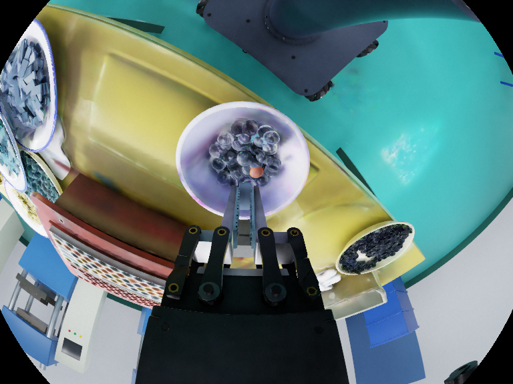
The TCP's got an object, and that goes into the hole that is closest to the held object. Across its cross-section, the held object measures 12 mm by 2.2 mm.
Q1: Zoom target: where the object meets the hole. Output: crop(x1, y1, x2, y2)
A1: crop(200, 170, 300, 270)
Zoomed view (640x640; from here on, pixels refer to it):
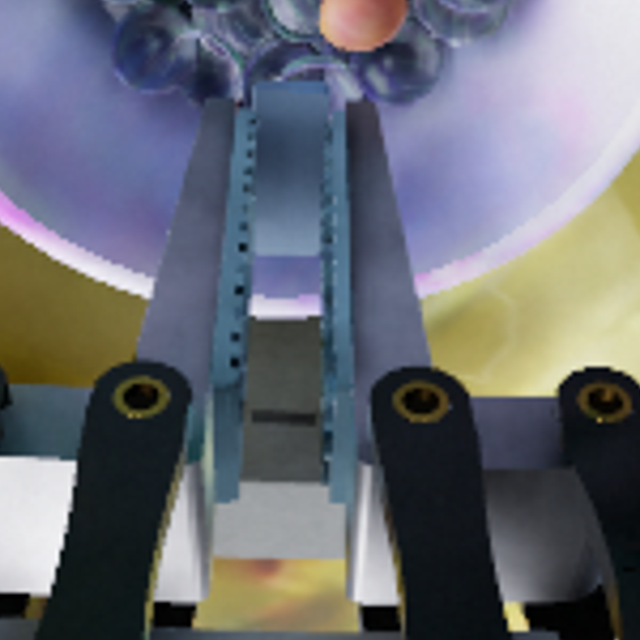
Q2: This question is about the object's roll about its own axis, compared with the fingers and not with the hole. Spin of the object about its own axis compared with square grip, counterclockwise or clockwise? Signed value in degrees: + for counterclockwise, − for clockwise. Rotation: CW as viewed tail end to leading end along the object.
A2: 2
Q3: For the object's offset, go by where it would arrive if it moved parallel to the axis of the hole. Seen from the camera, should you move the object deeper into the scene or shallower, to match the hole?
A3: Shallower
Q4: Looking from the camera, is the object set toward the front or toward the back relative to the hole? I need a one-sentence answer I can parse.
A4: It is set toward the back.
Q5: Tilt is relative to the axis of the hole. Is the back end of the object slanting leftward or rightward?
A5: It slants leftward.
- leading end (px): [287, 252]
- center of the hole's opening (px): [284, 417]
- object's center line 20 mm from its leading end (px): [289, 159]
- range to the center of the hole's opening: 23.6 cm
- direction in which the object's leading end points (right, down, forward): [-0.06, 0.78, 0.62]
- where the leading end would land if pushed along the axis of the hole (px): [272, 400]
